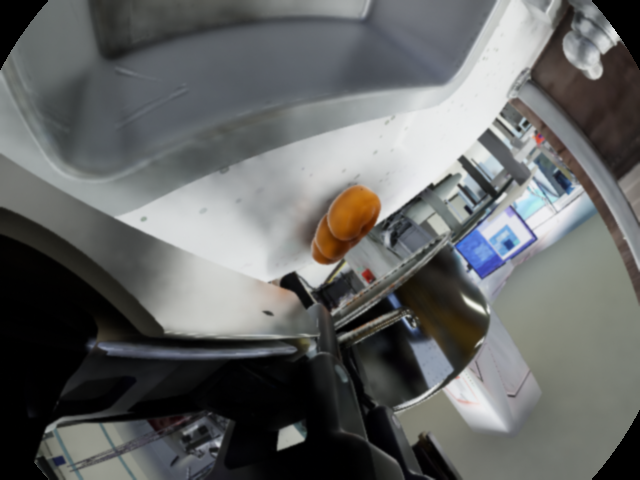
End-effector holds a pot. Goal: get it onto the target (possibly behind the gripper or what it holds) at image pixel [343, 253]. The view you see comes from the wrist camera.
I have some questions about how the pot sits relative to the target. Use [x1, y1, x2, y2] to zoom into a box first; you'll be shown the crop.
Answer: [240, 140, 510, 410]
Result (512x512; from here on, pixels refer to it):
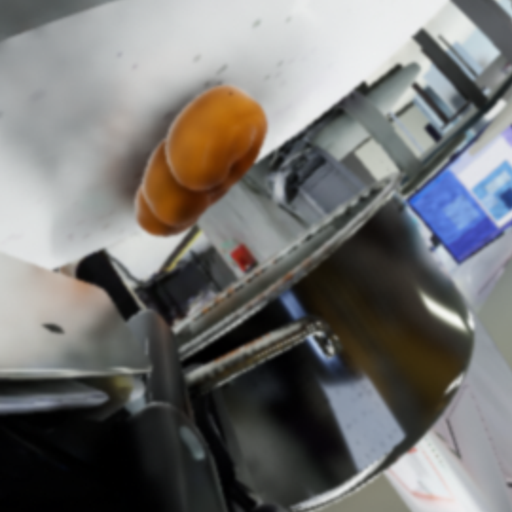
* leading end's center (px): x=243, y=285
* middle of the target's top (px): x=195, y=215
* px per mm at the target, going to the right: 3.0
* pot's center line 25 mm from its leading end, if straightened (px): x=286, y=341
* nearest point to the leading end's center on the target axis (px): x=247, y=282
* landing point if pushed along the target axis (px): x=195, y=222
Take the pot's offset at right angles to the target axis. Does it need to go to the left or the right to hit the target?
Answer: right
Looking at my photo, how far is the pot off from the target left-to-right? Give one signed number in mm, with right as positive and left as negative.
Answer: -1.6 mm
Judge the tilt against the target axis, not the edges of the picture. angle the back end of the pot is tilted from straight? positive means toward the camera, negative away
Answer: -4°
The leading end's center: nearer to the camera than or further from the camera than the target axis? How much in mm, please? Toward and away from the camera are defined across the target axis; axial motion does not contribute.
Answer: Can't tell exactly from this view: probably between 2.0 mm further and 17.0 mm further. I'd look again from closer, or from another side.
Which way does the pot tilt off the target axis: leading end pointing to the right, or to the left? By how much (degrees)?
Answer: right, 2°
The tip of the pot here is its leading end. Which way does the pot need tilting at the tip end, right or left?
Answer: Left
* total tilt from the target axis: 4°
